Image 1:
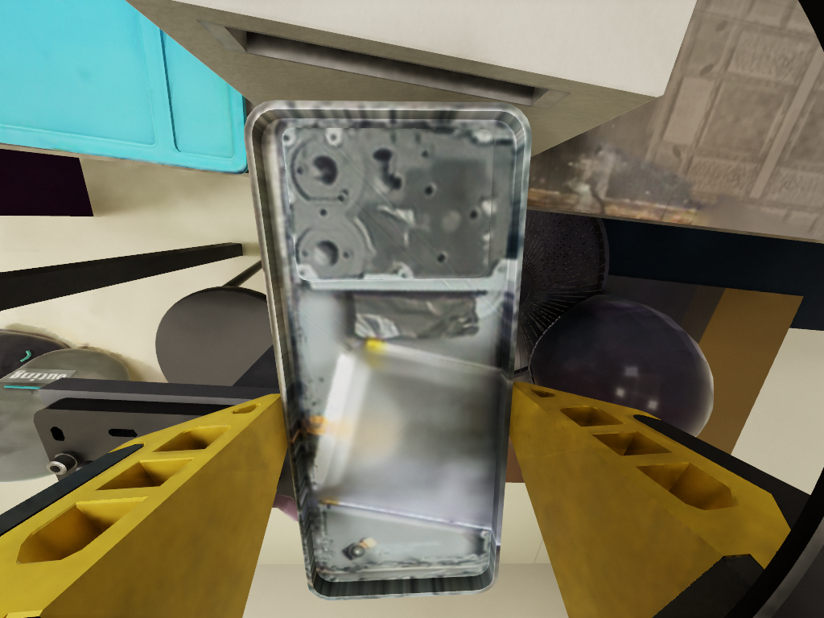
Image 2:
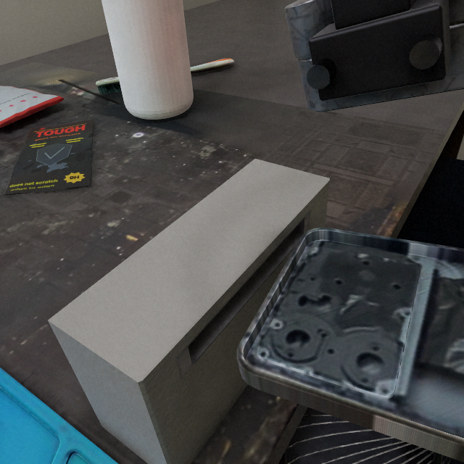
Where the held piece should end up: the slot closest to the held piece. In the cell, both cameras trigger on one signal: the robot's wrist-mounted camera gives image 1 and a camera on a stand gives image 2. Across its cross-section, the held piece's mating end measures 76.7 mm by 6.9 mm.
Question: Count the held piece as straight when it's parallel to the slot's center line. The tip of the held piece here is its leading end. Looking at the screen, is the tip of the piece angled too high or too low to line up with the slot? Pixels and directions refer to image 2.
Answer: Too low
